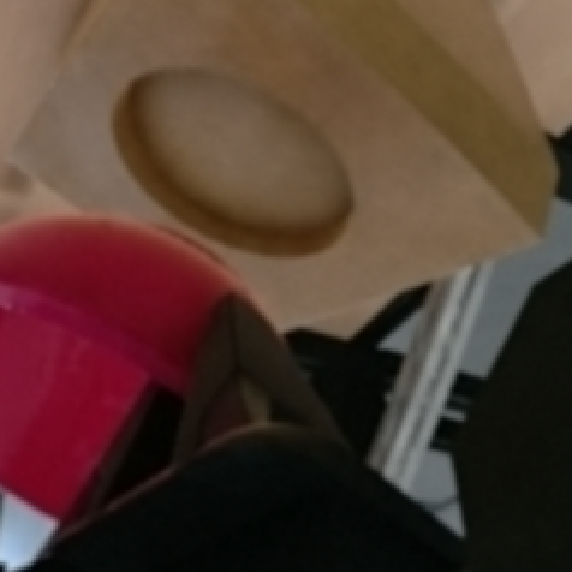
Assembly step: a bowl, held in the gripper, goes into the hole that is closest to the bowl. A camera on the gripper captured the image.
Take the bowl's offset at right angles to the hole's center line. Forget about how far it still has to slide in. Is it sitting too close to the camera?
No
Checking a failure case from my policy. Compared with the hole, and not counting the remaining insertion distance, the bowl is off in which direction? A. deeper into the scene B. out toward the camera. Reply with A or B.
A
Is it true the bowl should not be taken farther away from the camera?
Yes
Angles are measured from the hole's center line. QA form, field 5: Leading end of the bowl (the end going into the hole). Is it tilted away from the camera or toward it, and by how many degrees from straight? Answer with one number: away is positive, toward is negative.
8°
